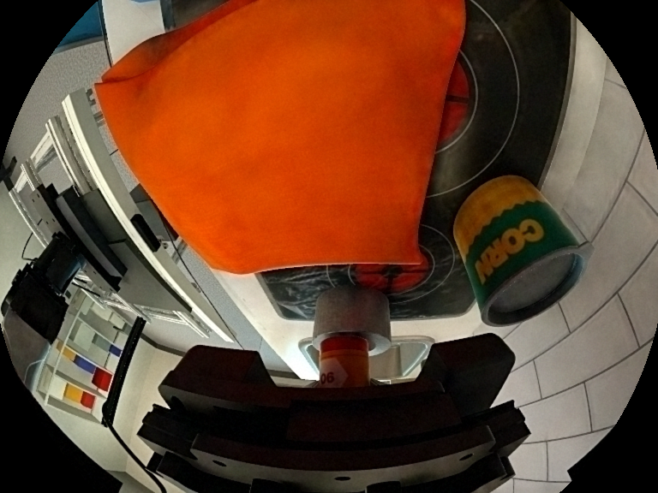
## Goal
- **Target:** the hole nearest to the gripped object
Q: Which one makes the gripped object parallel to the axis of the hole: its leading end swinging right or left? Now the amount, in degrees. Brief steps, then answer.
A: Leading end at (343, 342)
20 mm back along its center line: (344, 369)
If it were straight, that would be at (342, 369)
The difference has a component of 2.0 px right
At about 1.49 px/mm, that's 2.0 / 1.49 = 1.3 mm
Its tail end leans asin(1.3 / 20) = 4° that way, so its leading end points left
Answer: 4 degrees right

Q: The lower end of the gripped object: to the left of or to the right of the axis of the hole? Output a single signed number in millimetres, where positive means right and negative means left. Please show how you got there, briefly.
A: Leading end at (343, 342), hole at (351, 346)
Gap along the axis ≈ 1.5 mm
Pushed straight in, it lands at (343, 340)
Its miss has a component of 7.9 px left
Scale that way ≈ 1.36 px/mm
Offset = 7.9 / 1.36 = 5.8 mm
Answer: -5.8

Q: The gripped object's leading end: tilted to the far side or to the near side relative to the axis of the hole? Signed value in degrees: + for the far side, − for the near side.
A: -1

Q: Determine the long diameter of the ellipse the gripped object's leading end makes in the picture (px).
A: 47

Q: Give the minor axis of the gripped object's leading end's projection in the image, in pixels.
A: 15

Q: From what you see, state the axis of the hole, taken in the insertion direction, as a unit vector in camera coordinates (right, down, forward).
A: [0.07, -0.72, 0.69]

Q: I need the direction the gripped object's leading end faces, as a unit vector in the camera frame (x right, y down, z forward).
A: [0.00, -0.73, 0.68]

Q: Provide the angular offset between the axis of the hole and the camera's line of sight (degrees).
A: 70
